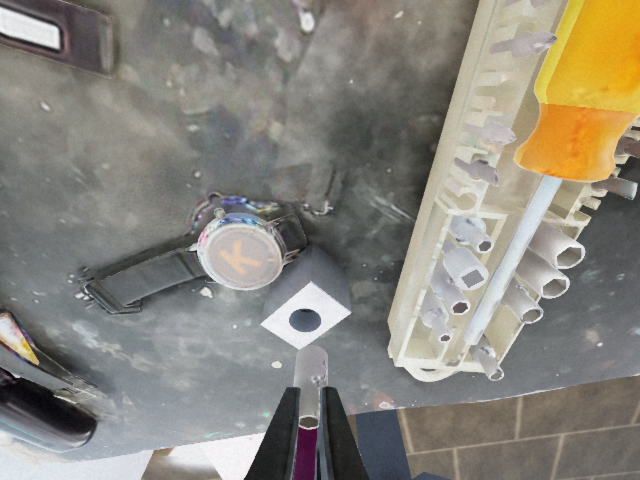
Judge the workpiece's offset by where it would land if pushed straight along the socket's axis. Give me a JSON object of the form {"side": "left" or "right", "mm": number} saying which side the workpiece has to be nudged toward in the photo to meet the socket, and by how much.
{"side": "left", "mm": 3.7}
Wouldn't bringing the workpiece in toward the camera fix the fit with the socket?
No
